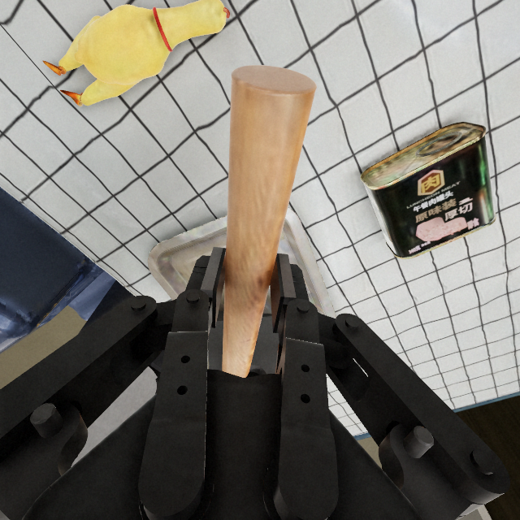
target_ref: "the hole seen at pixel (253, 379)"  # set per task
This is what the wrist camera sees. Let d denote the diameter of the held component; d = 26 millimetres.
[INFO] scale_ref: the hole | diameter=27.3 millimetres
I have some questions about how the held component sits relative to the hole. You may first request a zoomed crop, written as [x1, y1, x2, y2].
[170, 300, 290, 420]
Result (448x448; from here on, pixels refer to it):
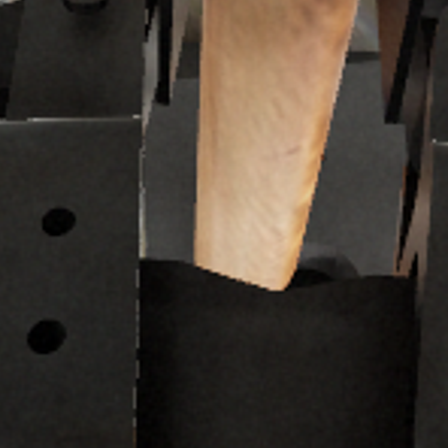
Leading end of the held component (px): (246,252)
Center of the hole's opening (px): (313,295)
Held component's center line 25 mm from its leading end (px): (251,214)
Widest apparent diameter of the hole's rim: 109 px
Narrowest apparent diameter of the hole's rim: 103 px
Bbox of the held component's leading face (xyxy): [194, 201, 297, 306]
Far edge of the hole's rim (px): (325,245)
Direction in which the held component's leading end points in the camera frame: [-0.11, 0.66, 0.75]
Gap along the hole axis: 14 mm
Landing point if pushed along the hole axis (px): (242,271)
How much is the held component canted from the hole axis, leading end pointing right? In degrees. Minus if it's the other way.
1
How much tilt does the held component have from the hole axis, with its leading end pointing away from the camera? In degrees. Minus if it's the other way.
1
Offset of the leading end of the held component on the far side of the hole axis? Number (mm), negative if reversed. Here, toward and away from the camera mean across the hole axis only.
1
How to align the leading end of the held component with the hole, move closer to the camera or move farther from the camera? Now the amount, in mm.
1 mm closer
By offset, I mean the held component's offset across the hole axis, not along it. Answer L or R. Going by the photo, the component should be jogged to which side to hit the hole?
R
